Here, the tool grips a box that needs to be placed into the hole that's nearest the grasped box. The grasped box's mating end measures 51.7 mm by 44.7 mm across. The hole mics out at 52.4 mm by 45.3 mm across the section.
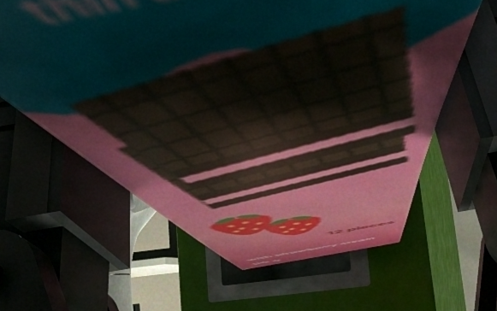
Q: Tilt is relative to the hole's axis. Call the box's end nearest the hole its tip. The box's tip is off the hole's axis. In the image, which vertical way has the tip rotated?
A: Down
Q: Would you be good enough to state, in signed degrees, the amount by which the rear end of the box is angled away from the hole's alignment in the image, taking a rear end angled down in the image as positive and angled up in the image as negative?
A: -12°
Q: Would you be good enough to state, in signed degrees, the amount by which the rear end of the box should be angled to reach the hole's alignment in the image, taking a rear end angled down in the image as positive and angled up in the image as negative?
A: +12°
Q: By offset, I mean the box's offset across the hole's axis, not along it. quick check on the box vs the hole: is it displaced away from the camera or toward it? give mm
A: toward the camera, 18 mm
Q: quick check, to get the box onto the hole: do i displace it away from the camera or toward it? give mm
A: away from the camera, 18 mm
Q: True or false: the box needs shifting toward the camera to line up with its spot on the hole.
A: False
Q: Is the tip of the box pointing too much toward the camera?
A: No
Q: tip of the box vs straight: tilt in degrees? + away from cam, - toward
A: +18°
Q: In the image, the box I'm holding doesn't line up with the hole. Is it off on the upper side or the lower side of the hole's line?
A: upper
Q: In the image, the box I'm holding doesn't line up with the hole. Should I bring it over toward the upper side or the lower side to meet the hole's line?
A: lower
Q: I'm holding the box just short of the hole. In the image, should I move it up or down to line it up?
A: down
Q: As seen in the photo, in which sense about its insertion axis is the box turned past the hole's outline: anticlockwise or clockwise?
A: anticlockwise
